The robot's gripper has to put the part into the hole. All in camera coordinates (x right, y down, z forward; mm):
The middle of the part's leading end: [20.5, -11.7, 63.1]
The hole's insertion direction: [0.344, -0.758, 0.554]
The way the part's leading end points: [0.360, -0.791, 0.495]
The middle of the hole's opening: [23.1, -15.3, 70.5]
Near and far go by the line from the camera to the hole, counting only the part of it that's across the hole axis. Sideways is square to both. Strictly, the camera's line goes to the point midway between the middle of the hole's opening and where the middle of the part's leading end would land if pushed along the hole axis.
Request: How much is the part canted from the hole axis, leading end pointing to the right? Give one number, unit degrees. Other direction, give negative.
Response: +1.3
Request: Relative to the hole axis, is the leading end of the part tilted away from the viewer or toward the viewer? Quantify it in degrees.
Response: Toward, 3.7°
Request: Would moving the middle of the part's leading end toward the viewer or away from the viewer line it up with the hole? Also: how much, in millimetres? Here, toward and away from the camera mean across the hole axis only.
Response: Away, 3.9 mm
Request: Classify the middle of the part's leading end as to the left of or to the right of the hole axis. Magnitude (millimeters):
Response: Right, 0.3 mm
